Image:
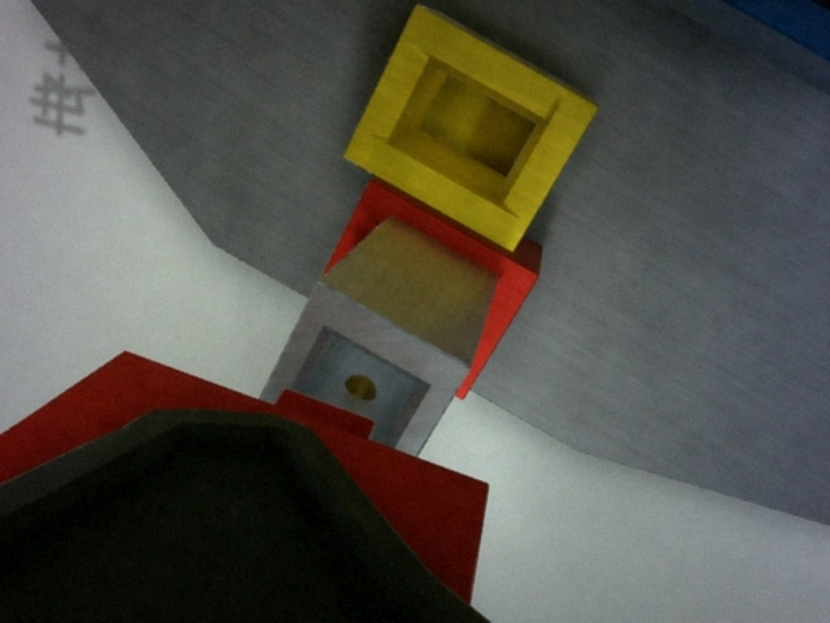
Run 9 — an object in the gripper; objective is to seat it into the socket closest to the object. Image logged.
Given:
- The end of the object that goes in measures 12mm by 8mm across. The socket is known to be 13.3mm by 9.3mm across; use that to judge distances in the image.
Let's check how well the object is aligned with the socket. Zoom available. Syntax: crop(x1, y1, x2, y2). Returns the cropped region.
crop(170, 240, 470, 540)
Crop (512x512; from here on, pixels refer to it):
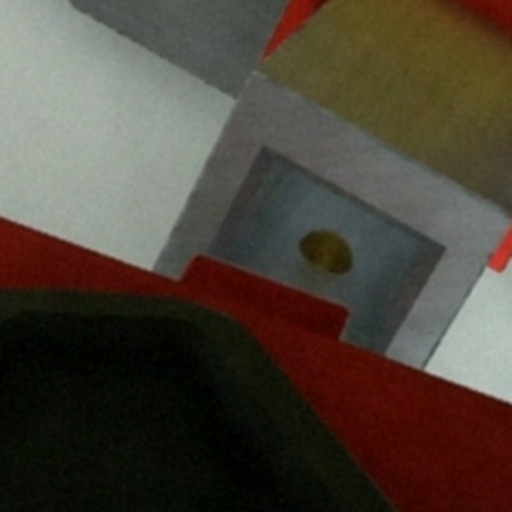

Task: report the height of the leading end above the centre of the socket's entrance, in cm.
0.12 cm

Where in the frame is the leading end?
(274, 302)

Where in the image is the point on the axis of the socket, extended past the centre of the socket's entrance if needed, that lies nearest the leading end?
(316, 263)

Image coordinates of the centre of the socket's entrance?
(320, 257)

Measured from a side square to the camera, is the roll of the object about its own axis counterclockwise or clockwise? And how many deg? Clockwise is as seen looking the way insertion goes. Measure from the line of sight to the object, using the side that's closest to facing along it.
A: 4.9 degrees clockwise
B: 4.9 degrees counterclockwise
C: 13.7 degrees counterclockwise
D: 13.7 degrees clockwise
C

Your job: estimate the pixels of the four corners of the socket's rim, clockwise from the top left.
(266, 153), (437, 250), (373, 357), (208, 264)

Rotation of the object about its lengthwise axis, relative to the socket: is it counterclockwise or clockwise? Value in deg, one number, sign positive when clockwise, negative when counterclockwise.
-10.6

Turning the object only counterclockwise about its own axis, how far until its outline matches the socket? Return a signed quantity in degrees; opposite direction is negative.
-10.6

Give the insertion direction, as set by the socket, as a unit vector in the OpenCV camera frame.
[0.18, -0.30, 0.94]

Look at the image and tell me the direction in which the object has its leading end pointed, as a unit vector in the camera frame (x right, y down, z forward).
[0.17, -0.30, 0.94]

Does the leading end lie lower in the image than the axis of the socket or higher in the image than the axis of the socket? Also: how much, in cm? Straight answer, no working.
Lower, 0.34 cm

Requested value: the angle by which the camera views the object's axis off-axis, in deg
29.4 degrees

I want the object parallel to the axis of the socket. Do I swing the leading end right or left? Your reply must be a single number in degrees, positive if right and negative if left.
0.7

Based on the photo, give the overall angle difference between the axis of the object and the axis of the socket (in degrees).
0.7 degrees
